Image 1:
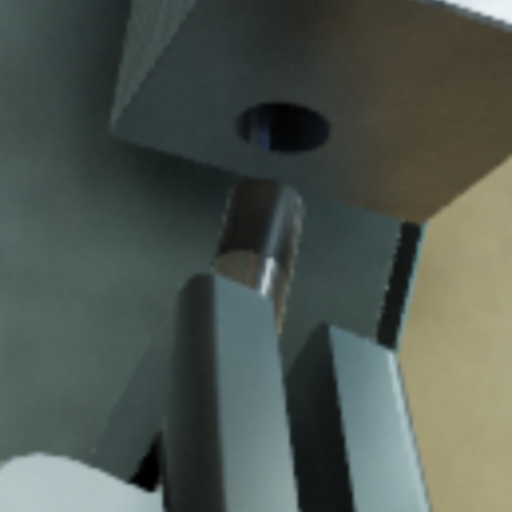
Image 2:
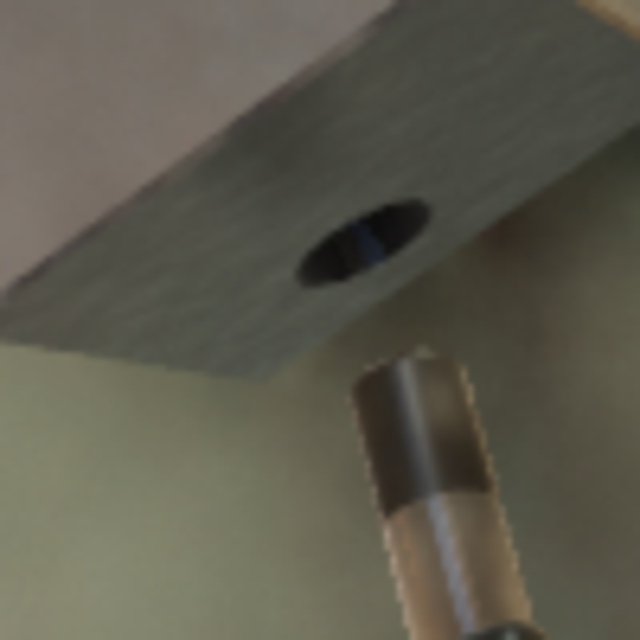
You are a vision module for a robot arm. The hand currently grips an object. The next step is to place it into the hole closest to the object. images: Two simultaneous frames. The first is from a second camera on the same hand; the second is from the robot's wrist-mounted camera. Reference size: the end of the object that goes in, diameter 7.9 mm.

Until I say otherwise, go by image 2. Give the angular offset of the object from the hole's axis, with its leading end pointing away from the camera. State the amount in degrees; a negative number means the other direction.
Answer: 6
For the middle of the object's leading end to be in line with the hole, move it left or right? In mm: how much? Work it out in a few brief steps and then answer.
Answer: Leading end at (402, 369), hole at (364, 244)
Gap along the axis ≈ 9.3 mm
Pushed straight in, it lands at (340, 254)
Its miss has a component of 25.6 px left
Scale that way ≈ 14.54 px/mm
Offset = 25.6 / 14.54 = 1.8 mm
Answer: 1.8 mm right
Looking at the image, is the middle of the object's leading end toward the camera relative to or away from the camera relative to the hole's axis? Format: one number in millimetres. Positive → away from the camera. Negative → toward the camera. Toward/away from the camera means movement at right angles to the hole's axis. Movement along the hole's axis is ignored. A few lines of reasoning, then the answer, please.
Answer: Image 2: leading end at (402, 369), hole at (364, 244)
Image 1: leading end at (267, 196), hole at (283, 128)
Let g be the gap along the axis, d the offset away from image 2's camera, and s the offset to the right in image 2
s ≈ -1.8 mm
In image 2 it looks 8.6 mm out along the axis: 0.94 g + 0.33 d = 8.6
In image 1 it looks -1.1 mm across the axis (right is positive): -0.65 d + 0.76 s = -1.1
Solving: g = 9.3 mm, d = -0.4 mm
Answer: -0.4
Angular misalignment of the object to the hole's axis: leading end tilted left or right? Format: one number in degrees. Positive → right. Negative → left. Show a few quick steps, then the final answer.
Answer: Leading end at (402, 369)
10 mm back along its center line: (439, 508)
If it were straight, that would be at (473, 499)
The difference has a component of 33.4 px left
At about 15.33 px/mm, that's 33.4 / 15.33 = 2.2 mm
Its rear end leans asin(2.2 / 10) = 13° that way, so its leading end points right
Answer: 13
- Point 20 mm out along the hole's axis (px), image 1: (269, 299)
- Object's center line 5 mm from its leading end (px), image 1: (259, 233)
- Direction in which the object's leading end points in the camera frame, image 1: [0.21, -0.64, 0.74]
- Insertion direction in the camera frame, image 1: [0.11, -0.80, 0.59]
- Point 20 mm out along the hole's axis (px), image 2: (502, 497)
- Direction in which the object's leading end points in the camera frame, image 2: [-0.24, -0.84, 0.48]
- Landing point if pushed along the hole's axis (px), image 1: (273, 120)
